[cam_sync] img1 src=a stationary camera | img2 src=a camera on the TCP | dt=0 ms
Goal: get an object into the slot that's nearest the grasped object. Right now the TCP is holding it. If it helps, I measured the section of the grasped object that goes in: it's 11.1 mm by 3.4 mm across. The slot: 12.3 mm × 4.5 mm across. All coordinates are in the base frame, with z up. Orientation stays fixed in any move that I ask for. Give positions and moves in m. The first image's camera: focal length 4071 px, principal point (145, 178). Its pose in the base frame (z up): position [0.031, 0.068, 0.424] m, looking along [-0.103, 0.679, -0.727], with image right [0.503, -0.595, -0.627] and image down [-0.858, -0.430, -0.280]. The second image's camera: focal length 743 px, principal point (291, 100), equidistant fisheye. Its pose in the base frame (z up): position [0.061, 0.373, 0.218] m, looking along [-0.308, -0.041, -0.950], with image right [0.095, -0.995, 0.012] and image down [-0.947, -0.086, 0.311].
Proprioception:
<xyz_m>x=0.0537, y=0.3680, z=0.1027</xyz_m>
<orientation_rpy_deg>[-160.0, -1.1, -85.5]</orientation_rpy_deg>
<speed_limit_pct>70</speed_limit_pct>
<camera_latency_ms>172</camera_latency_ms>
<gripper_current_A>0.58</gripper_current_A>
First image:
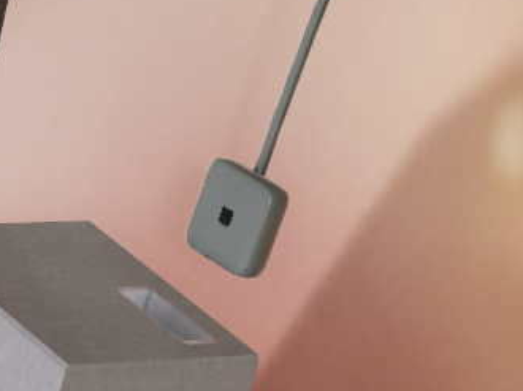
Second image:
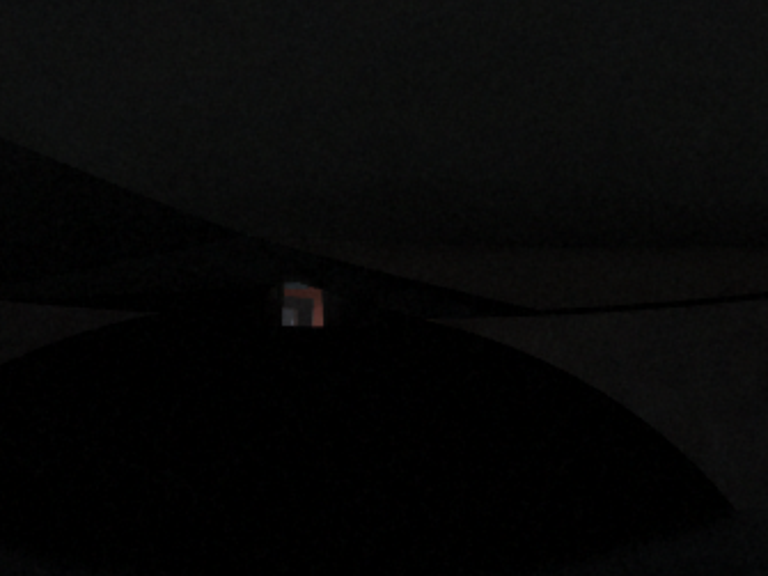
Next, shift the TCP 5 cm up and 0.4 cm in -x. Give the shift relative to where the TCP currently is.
x=-0.0040, y=0.0000, z=0.0500
